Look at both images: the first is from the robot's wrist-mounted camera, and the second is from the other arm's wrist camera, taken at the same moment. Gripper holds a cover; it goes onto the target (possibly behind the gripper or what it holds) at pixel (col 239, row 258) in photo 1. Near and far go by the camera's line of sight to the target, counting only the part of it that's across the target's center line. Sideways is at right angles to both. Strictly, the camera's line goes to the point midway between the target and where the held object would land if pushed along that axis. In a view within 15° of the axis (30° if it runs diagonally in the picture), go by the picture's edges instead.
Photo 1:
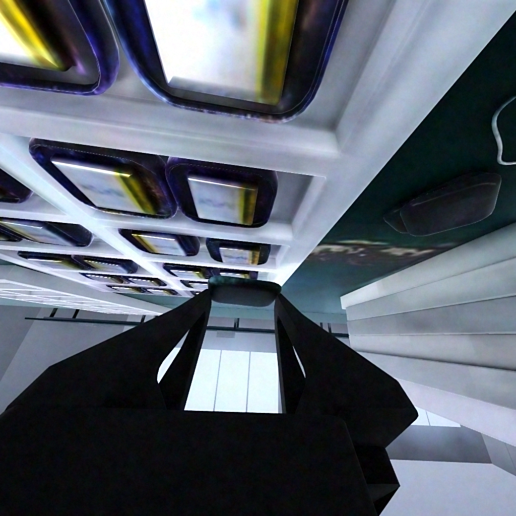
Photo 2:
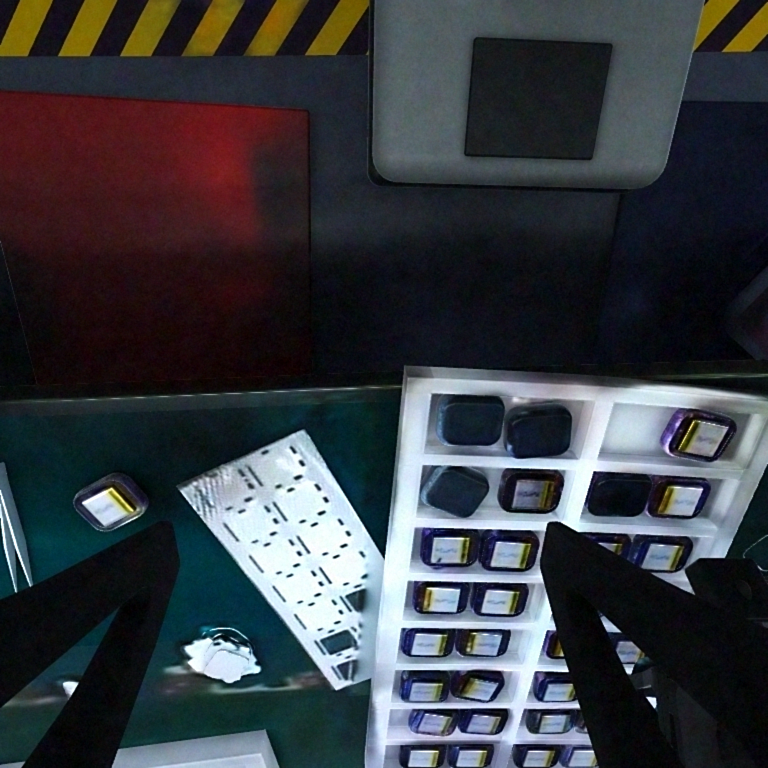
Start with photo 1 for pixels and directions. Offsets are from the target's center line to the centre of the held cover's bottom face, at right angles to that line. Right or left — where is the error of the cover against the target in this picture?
Right

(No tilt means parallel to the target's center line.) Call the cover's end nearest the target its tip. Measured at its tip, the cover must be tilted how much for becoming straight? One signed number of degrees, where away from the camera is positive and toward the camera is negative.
-10°

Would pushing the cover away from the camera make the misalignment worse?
No

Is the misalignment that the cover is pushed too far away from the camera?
No

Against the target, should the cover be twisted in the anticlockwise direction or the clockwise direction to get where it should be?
anticlockwise

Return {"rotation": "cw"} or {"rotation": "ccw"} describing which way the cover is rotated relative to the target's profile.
{"rotation": "cw"}

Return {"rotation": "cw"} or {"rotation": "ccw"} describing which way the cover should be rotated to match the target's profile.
{"rotation": "ccw"}
